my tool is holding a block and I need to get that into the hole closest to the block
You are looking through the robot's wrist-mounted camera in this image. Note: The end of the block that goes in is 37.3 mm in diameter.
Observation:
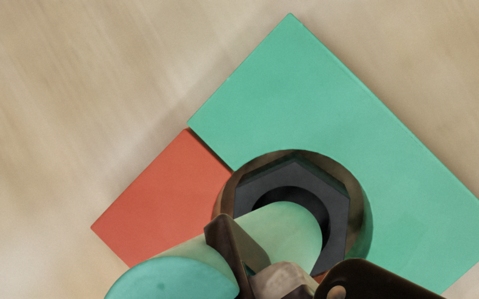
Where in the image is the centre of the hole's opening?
(289, 225)

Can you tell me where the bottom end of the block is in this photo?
(284, 238)

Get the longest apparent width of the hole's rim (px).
83 px

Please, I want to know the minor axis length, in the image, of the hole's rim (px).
78 px

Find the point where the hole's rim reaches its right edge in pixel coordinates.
(330, 229)

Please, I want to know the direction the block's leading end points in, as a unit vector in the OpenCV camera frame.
[0.24, 0.02, 0.97]

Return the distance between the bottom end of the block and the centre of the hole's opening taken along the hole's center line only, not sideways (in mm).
6.3 mm

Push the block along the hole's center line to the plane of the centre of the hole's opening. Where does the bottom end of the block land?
(285, 234)

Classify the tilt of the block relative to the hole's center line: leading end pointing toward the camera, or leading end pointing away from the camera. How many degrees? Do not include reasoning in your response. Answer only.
Away, 8°

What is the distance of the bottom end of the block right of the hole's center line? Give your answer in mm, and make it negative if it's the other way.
-1.8

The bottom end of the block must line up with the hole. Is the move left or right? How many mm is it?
Right, 1.8 mm

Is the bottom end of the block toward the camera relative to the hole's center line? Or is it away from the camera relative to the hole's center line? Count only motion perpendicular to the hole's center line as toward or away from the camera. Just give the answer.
Away

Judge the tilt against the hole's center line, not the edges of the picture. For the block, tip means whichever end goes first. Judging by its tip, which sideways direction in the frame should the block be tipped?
Left
